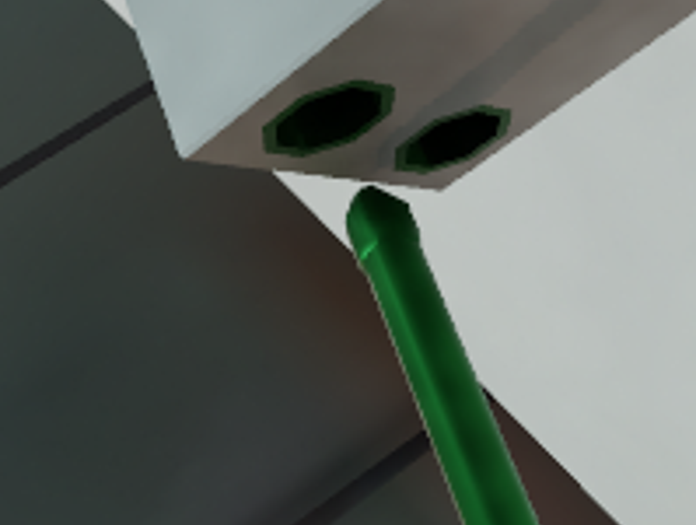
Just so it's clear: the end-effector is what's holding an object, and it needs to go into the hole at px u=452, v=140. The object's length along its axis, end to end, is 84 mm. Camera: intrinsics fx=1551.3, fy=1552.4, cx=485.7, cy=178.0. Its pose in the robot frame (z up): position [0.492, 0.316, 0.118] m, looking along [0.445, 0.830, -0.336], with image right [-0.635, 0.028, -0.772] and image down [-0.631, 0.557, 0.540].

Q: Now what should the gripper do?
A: Swing the object's tail end 22° away from the camera, pivoting on its leading end. Shift the object 0.0094 m right. Then push it straight in.
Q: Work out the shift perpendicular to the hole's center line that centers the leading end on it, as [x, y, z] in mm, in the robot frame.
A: [-3.0, -1.1, -8.8]
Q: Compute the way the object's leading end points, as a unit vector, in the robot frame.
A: [0.92, 0.18, -0.34]
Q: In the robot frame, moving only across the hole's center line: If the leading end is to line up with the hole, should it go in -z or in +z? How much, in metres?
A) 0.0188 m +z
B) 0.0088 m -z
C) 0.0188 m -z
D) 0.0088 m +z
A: B
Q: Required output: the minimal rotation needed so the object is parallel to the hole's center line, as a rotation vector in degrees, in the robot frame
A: [-7, -2, -21]
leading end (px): (367, 194)
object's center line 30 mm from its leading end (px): (467, 443)
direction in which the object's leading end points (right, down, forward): [-0.32, -0.66, 0.68]
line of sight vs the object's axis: 46°
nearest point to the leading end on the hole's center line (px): (460, 157)
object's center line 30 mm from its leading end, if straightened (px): (486, 492)
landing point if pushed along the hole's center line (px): (360, 177)
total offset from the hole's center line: 0.0094 m
